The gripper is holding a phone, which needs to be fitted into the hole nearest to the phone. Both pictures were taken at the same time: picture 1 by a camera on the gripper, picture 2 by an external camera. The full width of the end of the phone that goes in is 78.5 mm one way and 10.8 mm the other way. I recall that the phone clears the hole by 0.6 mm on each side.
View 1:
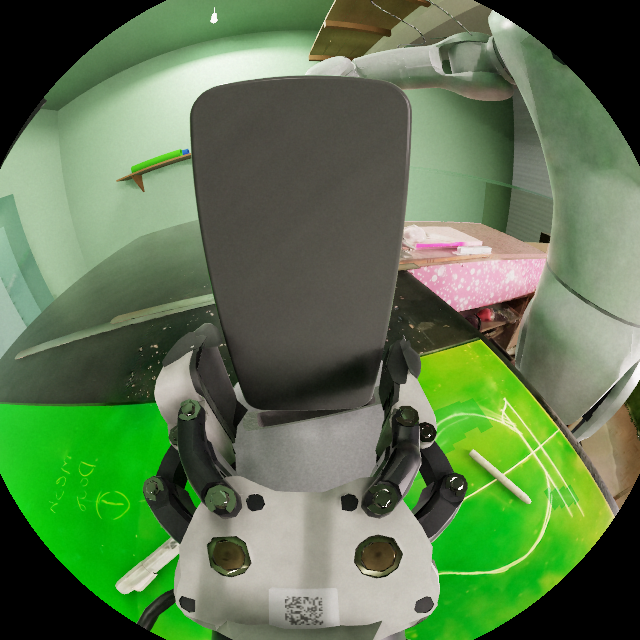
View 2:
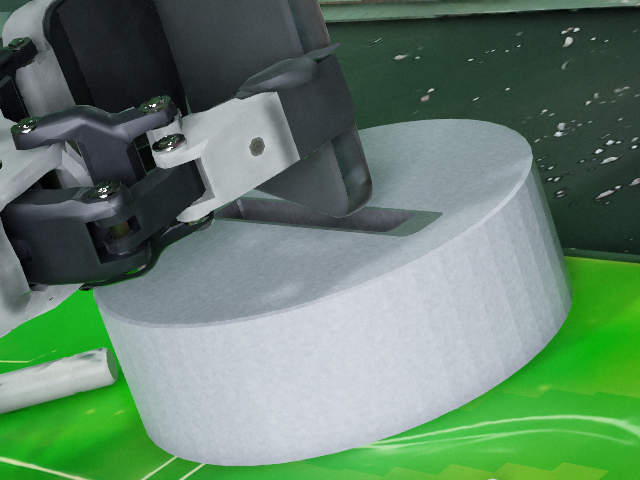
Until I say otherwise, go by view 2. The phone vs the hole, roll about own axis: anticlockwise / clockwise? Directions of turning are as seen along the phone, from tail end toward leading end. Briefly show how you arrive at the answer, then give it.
Across its leading end, its midline runs from (280, 202) to (308, 187)
Matched to the hole, that would run from (282, 202) to (306, 186)
So it's rolled about 10° clockwise
=> clockwise

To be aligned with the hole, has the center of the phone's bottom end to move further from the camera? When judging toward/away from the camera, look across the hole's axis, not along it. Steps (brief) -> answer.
View 2: leading end at (294, 194), hole at (309, 214)
View 1: leading end at (308, 405), hole at (316, 409)
Let g be the gap along the axis, d the offset away from view 2's camera, and s the offset to the right in view 2
s ≈ -2.3 mm
In view 2 it looks 7.0 mm out along the axis: 0.94 g + 0.33 d = 7.0
In view 1 it looks -4.7 mm across the axis (right is positive): -0.86 d + 0.51 s = -4.7
Solving: g = 6.0 mm, d = 4.1 mm
=> no

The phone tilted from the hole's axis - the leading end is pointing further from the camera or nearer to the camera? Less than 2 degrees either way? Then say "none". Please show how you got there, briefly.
If it were straight, the phone would be seen about 71° from end-on
It's seen about 68° from end-on
Its tail end leans 71 - 68 = 3° nearer to the camera, so its leading end points further from the camera
=> further

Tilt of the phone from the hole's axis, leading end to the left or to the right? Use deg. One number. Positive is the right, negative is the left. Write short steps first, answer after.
Leading end at (294, 194)
50 mm back along its center line: (244, 38)
If it were straight, that would be at (239, 36)
The difference has a component of 3.8 px to the right
At about 3.54 px/mm, that's 3.8 / 3.54 = 1.1 mm
Its tail end leans asin(1.1 / 50) = 1° that way, so its leading end points to the left
=> -1

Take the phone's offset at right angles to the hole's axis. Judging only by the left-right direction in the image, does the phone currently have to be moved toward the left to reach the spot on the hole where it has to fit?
No
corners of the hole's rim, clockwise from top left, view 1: (256, 412), (371, 389), (377, 402), (257, 427)
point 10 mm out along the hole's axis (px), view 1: (315, 400)
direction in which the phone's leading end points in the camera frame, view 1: [0.00, 0.82, 0.57]
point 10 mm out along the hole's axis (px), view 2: (299, 184)
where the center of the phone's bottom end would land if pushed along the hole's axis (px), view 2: (300, 213)
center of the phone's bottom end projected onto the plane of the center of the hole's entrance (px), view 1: (309, 410)

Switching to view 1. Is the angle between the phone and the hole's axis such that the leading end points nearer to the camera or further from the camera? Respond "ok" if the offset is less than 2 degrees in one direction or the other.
ok

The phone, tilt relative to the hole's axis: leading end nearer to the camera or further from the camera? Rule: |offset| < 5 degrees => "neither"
neither
